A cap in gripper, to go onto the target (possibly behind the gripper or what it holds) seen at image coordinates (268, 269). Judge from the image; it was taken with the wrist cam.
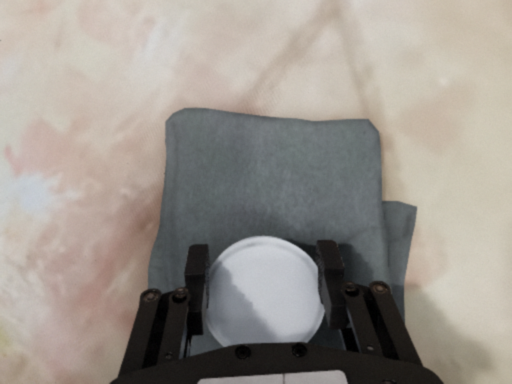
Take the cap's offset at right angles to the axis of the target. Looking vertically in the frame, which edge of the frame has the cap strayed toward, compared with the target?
The bottom edge

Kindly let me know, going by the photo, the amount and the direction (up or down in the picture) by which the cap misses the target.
Down, 5.4 mm

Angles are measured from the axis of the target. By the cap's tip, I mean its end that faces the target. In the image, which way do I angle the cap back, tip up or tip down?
Tip up

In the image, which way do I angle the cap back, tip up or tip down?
Tip up

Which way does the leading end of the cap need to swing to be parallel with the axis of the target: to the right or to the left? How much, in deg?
Right, 15°

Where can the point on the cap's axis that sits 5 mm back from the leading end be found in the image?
(263, 295)

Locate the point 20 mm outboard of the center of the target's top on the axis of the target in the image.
(258, 283)

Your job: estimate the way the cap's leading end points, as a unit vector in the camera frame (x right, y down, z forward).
[-0.03, -0.05, 1.00]

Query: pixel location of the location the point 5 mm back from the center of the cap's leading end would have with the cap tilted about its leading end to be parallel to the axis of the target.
(260, 296)

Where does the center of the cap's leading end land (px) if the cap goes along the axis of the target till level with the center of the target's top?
(269, 280)
